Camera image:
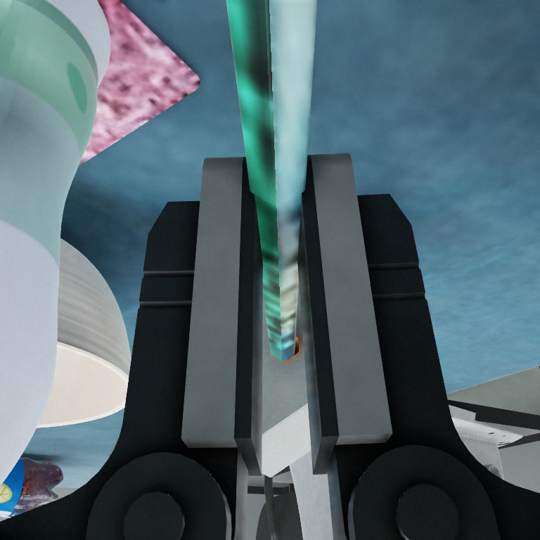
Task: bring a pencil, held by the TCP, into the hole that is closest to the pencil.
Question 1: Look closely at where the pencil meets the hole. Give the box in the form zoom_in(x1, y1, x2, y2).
zoom_in(220, 290, 320, 390)
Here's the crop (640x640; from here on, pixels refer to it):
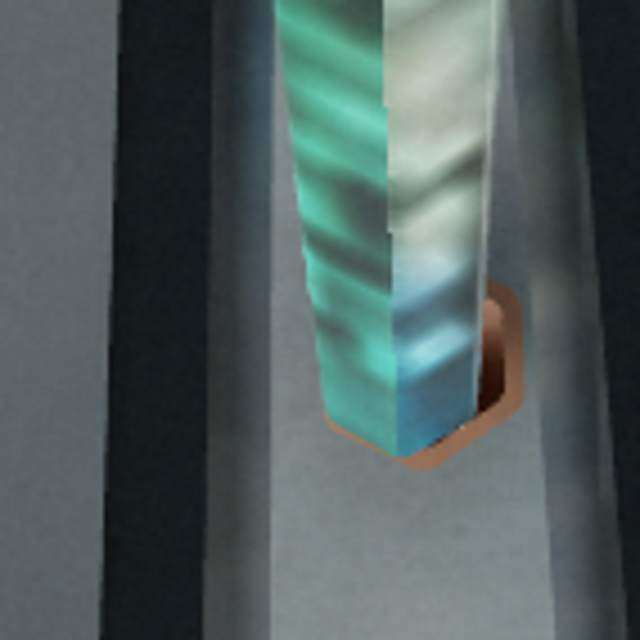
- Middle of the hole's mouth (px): (422, 359)
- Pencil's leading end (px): (400, 376)
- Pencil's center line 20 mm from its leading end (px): (397, 260)
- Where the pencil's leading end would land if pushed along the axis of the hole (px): (420, 401)
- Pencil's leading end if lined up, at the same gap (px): (402, 333)
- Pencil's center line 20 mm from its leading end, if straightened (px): (267, 206)

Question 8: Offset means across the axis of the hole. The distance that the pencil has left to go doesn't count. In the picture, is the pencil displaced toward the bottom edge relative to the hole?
Yes

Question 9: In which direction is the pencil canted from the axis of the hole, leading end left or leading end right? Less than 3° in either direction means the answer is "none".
Left

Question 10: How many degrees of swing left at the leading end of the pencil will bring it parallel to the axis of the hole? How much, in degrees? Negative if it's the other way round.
-15

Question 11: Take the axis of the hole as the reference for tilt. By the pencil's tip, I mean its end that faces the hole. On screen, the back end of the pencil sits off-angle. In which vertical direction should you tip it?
Up

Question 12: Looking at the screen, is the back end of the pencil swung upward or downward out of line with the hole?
downward
